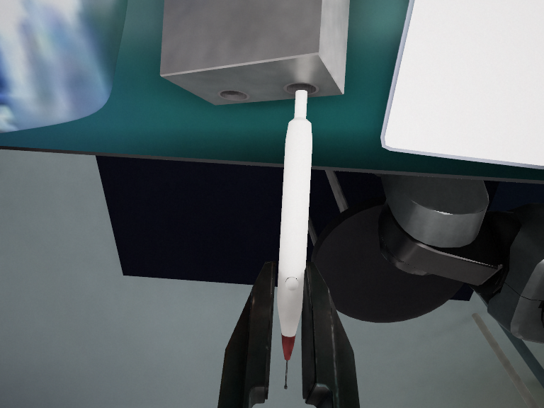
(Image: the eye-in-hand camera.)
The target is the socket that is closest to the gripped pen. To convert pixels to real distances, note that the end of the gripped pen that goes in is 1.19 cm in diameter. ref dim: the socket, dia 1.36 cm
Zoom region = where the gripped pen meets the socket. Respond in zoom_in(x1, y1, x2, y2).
zoom_in(230, 30, 370, 170)
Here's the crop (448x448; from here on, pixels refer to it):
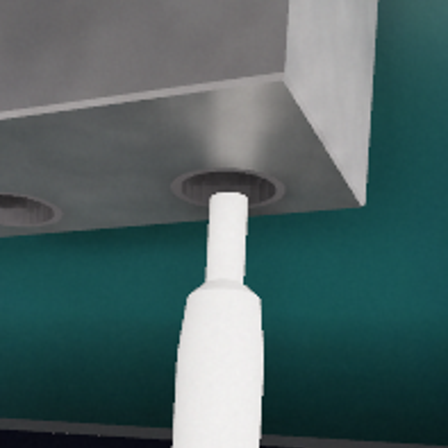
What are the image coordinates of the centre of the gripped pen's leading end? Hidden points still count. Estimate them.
(229, 199)
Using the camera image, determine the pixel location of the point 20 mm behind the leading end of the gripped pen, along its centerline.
(221, 341)
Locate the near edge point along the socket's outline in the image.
(228, 171)
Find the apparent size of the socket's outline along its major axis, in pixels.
97
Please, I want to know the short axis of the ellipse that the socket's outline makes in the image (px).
35
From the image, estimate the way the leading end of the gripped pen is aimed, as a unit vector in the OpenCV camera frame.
[0.06, -1.00, 0.01]
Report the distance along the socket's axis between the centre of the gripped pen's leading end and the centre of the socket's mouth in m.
0.0021 m
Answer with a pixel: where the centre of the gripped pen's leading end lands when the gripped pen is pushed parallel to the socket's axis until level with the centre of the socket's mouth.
(229, 184)
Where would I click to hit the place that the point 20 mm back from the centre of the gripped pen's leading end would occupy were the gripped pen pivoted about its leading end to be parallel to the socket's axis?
(220, 341)
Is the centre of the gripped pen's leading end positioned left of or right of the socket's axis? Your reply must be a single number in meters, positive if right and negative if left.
0.0002
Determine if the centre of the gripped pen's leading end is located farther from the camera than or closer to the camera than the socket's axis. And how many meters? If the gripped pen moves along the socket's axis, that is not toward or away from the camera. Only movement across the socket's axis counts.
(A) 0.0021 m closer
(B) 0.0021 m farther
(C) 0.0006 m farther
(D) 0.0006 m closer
A
